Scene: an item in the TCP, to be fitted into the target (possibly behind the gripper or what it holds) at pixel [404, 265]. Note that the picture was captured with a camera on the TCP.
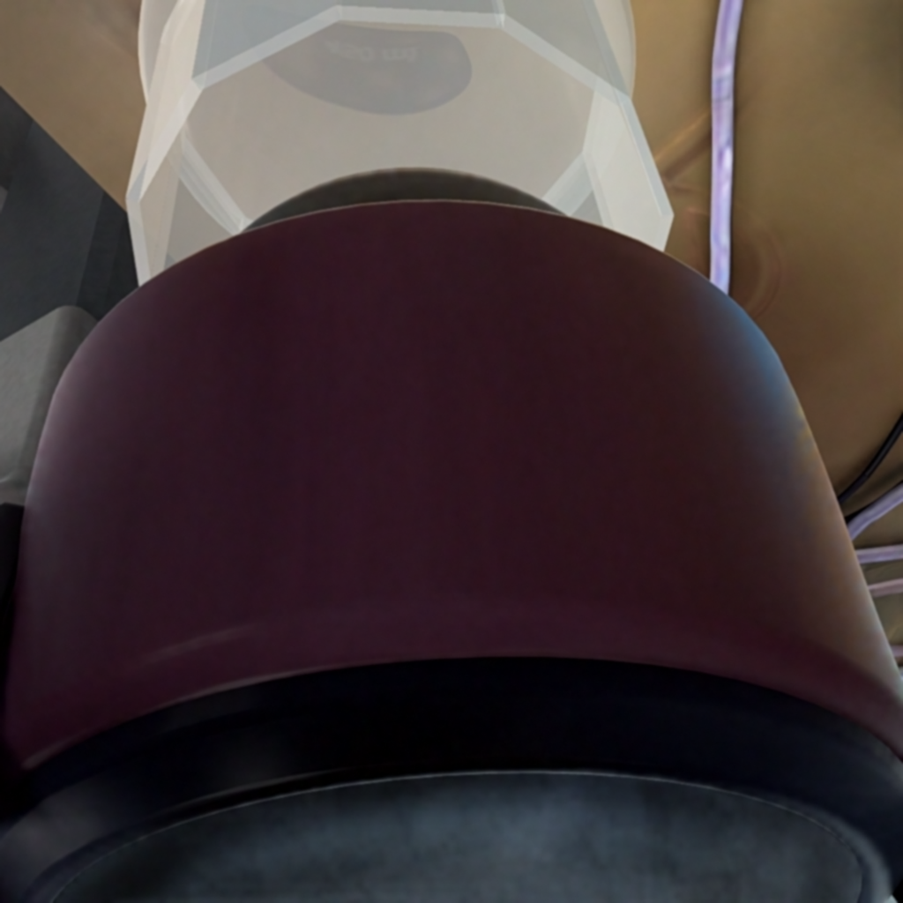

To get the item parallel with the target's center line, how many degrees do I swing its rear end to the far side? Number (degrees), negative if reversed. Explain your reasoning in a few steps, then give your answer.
Leading end at (413, 338)
50 mm back along its center line: (441, 754)
If it were straight, that would be at (446, 751)
The difference has a component of 2.5 px to the far side
At about 5.87 px/mm, that's 2.5 / 5.87 = 0.4 mm
Its rear end leans asin(0.4 / 50) = 0° that way
Final answer: 0
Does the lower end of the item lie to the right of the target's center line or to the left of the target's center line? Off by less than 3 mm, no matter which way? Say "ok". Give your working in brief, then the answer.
Leading end at (413, 338), target at (404, 265)
Gap along the axis ≈ 9.2 mm
Pushed straight in, it lands at (409, 286)
Its miss has a component of 3.1 px right
Scale that way ≈ 8.6 px/mm
Offset = 3.1 / 8.6 = 0.4 mm
Final answer: ok
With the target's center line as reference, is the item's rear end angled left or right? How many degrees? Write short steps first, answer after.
Leading end at (413, 338)
50 mm back along its center line: (441, 754)
If it were straight, that would be at (446, 751)
The difference has a component of 5.5 px left
At about 12.48 px/mm, that's 5.5 / 12.48 = 0.4 mm
Its rear end leans asin(0.4 / 50) = 0° that way
Final answer: 0°
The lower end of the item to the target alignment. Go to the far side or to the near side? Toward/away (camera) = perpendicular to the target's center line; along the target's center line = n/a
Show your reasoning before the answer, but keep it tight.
Leading end at (413, 338), target at (404, 265)
Gap along the axis ≈ 9.2 mm
Pushed straight in, it lands at (409, 286)
Its miss has a component of 21.3 px to the far side
Scale that way ≈ 6.87 px/mm
Offset = 21.3 / 6.87 = 3.1 mm
Final answer: near side
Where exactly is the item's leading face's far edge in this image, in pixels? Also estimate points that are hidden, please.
(424, 474)
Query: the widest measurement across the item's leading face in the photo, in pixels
417
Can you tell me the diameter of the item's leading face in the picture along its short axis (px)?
313
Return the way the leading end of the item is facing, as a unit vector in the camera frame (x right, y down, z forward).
[-0.07, -0.74, 0.67]
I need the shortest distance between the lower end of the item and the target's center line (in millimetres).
3.1
